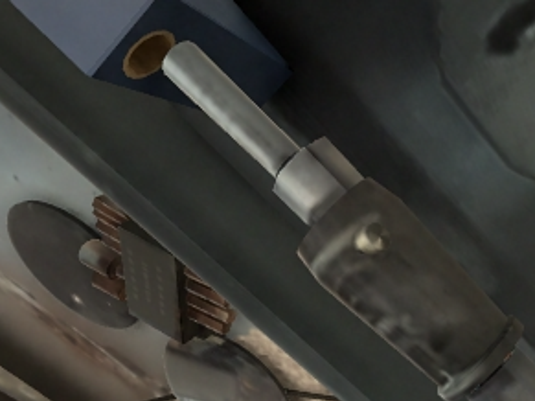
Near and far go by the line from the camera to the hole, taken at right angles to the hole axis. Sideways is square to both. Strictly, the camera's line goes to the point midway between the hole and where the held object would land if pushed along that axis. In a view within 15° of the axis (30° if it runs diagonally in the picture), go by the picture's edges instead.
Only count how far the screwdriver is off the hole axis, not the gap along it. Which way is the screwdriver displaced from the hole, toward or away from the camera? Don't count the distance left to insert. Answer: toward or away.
toward
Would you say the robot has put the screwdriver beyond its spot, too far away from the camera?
No
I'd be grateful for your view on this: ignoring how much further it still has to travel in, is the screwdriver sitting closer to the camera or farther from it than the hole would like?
closer
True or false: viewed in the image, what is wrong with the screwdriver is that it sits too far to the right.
True
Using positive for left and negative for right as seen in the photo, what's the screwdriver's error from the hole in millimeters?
-3.4 mm
